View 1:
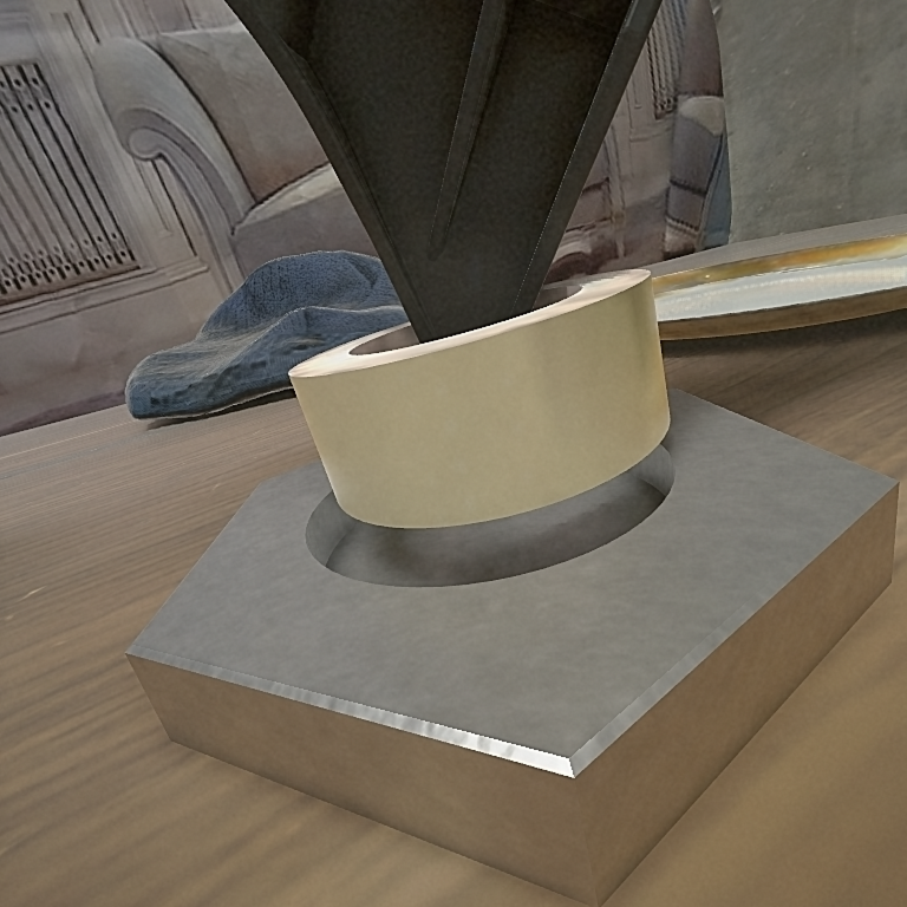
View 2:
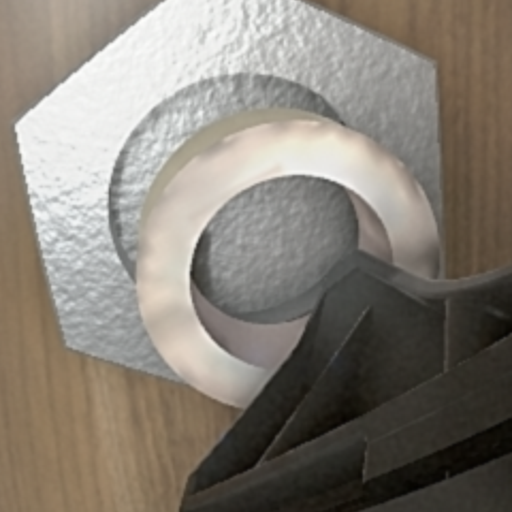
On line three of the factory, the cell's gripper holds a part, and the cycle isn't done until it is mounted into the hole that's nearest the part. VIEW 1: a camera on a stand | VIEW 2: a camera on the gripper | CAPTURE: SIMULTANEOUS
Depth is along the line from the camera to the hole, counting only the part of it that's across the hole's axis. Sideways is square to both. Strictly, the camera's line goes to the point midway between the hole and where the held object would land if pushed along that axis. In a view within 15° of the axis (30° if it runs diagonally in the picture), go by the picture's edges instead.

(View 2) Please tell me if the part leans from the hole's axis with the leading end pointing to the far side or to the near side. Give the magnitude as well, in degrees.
Far side, 3°
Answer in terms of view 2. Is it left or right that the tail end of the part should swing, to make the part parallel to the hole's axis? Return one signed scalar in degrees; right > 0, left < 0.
-2
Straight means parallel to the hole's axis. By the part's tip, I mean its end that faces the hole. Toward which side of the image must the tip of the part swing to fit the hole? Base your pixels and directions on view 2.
Right
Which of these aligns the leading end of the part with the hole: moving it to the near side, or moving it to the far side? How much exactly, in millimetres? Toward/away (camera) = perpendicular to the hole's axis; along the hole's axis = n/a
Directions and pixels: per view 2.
Near side, 10.0 mm
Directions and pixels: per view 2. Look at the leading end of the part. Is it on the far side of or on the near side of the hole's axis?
Far side
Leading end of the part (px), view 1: (494, 441)
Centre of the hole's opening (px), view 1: (482, 479)
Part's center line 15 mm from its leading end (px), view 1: (476, 374)
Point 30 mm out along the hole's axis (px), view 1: (450, 328)
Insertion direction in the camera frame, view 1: [0.21, 0.92, 0.32]
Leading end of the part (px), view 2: (273, 242)
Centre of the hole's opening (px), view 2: (244, 209)
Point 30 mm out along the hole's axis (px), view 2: (261, 251)
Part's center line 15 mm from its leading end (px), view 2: (284, 261)
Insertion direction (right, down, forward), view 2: [-0.21, -0.27, 0.94]
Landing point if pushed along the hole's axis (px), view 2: (270, 237)
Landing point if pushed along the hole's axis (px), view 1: (497, 459)
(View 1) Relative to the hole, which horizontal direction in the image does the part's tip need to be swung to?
Left
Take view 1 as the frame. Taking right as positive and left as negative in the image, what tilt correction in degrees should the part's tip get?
-3°
